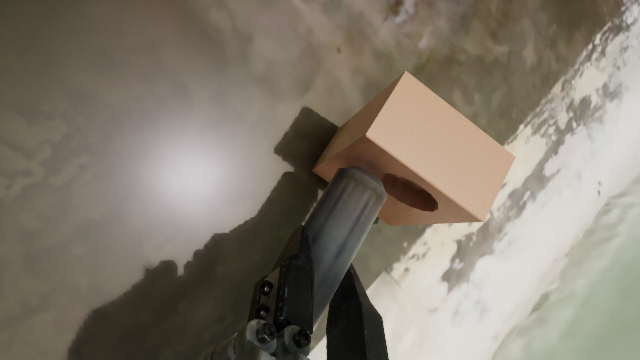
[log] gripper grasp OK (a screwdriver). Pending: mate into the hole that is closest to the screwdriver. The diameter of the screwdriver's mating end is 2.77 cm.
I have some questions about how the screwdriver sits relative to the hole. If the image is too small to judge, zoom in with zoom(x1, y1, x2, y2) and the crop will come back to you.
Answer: zoom(260, 80, 490, 310)
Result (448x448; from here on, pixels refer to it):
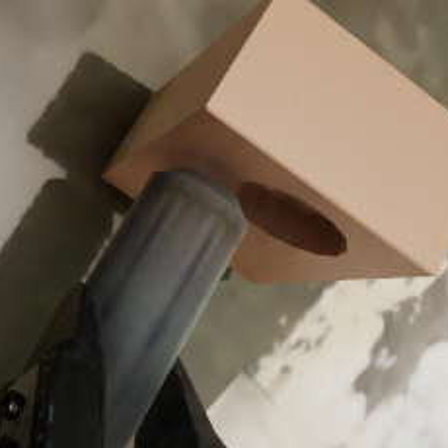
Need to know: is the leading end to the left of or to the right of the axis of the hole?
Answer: left
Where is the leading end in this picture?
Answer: (206, 189)
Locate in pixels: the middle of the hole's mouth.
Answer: (285, 219)
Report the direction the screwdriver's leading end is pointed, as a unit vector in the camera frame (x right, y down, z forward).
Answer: [0.52, -0.81, 0.26]
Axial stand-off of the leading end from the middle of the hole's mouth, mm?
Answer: 2.6 mm
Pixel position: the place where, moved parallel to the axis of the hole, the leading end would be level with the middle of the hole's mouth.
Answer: (211, 180)
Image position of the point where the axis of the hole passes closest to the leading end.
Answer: (280, 228)
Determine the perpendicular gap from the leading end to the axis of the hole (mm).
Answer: 20.3 mm
